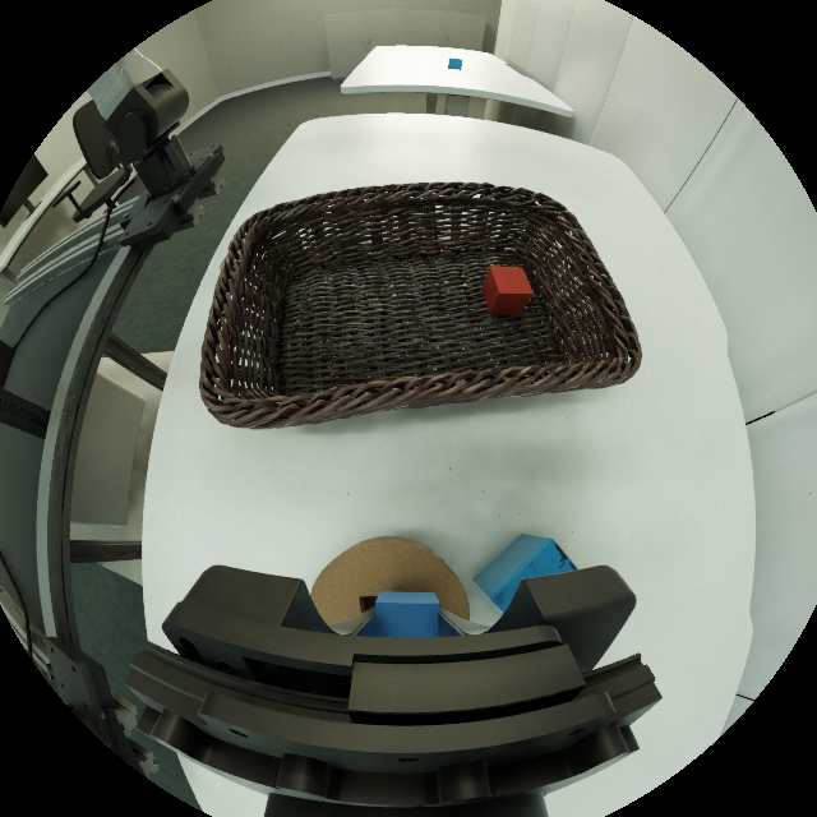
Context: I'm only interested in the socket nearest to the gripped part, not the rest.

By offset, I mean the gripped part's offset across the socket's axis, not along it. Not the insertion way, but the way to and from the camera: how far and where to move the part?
7 mm farther from the camera
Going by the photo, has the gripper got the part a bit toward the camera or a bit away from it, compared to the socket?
A bit toward the camera, 7 mm.
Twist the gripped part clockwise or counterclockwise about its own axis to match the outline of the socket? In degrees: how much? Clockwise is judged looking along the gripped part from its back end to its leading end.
Counterclockwise, 7 degrees
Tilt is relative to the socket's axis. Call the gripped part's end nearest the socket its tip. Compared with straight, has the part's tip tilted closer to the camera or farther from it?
Farther from the camera.
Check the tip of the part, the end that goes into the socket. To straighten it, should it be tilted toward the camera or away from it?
Toward the camera
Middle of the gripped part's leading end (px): (406, 617)
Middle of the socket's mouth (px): (387, 619)
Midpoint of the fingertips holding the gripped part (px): (404, 614)
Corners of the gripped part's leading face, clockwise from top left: (379, 590), (434, 592), (433, 641), (378, 640)
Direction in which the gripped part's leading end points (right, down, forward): [-0.02, 0.39, 0.92]
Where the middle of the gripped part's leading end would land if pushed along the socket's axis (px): (406, 610)
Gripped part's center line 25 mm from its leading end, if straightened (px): (407, 634)
